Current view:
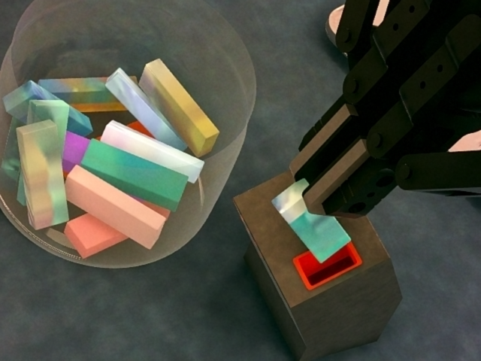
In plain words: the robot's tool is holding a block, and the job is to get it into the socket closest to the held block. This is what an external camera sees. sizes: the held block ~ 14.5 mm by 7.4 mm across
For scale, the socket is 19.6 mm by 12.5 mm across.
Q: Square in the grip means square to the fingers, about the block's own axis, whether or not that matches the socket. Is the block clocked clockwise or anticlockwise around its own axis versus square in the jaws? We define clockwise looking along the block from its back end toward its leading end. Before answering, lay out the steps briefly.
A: Across its leading end, its midline runs from (316, 257) to (346, 233)
Square in the fingers, that would run from (314, 254) to (348, 237)
So it's rolled about 14° anticlockwise
Answer: anticlockwise
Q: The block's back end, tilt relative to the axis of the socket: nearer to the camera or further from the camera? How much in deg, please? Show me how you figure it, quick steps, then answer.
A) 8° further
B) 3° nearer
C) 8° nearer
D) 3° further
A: If it were straight, the block would be seen about 25° from end-on
It's seen about 33° from end-on
Its back end leans 33 - 25 = 8° further from the camera, so its leading end points nearer to the camera
Answer: A
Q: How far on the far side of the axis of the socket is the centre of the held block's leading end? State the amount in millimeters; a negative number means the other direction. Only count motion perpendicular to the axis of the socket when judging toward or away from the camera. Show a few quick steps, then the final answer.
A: Leading end at (331, 245), socket at (327, 261)
Gap along the axis ≈ 7.8 mm
Pushed straight in, it lands at (334, 253)
Its miss has a component of 4.5 px further from the camera
Scale that way ≈ 2.43 px/mm
Offset = 4.5 / 2.43 = 1.9 mm
Answer: 1.9
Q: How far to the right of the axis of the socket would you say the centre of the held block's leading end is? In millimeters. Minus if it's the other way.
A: 3.5
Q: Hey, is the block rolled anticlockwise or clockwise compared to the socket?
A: anticlockwise
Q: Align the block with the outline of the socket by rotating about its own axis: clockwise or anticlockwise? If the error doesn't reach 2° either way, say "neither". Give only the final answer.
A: clockwise
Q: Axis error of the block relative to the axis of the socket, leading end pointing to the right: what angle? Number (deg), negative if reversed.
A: 10
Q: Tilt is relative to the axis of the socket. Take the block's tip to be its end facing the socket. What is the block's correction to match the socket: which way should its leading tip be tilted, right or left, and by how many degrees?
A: Left, 10 degrees
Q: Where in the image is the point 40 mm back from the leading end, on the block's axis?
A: (293, 197)
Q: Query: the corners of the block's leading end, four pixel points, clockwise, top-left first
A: (310, 250), (341, 227), (351, 240), (321, 264)
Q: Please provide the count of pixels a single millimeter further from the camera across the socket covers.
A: 2.4
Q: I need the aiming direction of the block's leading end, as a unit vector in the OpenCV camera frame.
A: [0.37, 0.46, 0.81]
